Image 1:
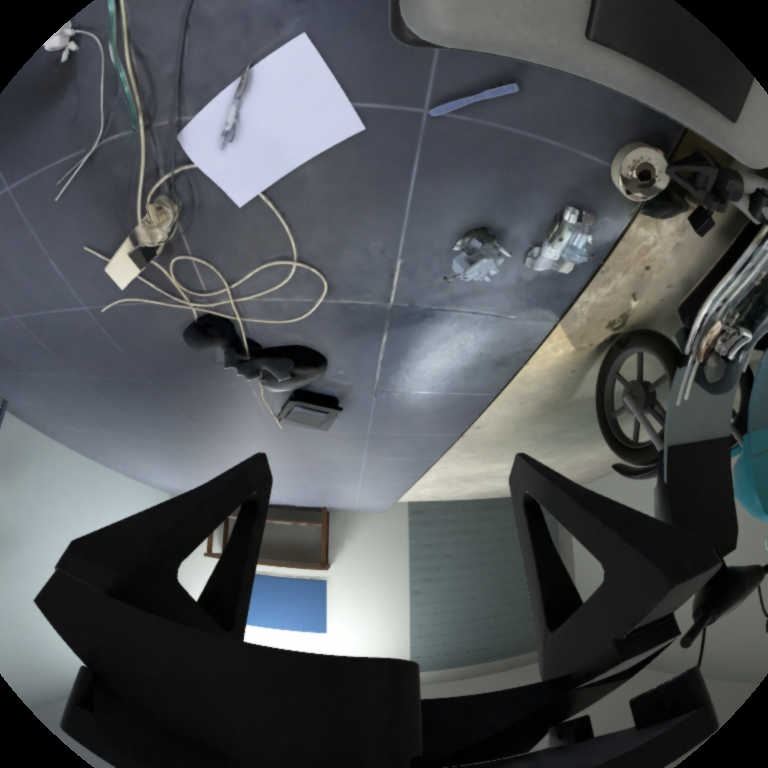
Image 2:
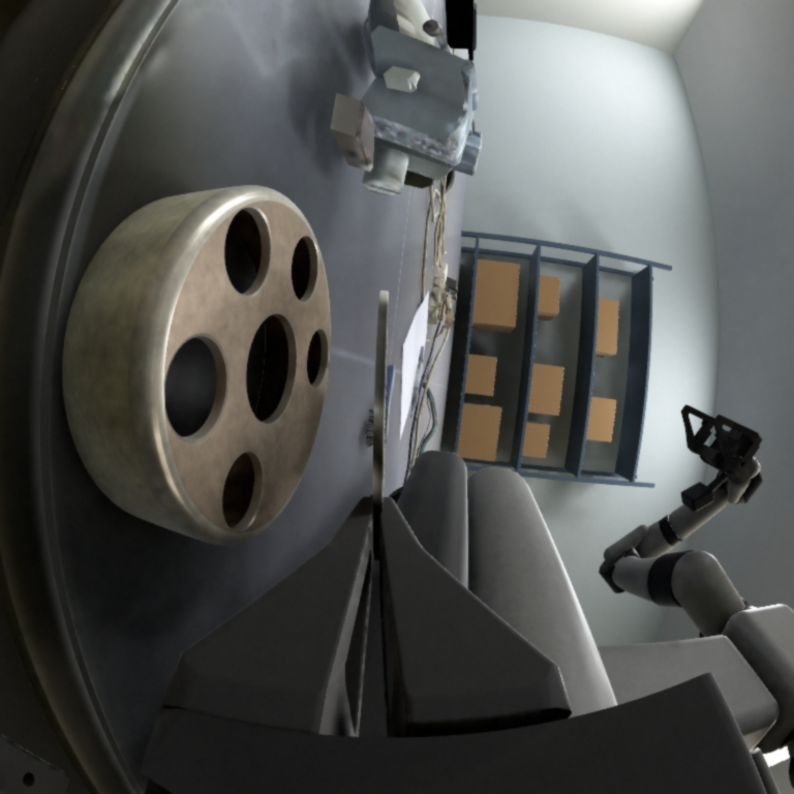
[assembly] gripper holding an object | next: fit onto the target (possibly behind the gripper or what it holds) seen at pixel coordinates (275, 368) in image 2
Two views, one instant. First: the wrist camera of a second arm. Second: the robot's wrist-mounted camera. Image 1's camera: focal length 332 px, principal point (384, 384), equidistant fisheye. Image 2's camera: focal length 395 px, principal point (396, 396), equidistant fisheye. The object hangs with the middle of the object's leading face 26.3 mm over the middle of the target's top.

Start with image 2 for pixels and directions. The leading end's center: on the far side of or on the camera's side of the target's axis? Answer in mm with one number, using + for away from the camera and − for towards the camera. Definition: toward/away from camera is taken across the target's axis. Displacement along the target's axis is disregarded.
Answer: 30.2

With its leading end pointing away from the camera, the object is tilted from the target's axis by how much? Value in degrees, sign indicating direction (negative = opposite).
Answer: -10
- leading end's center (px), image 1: (646, 171)
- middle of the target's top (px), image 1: (645, 177)
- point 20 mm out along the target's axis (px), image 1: (651, 183)
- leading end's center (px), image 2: (377, 425)
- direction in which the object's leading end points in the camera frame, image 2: [-1.00, -0.02, -0.03]
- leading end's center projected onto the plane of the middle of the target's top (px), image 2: (306, 415)
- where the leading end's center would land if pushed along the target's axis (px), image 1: (637, 163)

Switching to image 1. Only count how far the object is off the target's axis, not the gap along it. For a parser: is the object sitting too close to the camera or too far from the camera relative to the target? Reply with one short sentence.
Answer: It is too close to the camera.

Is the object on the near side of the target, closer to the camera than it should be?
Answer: Yes
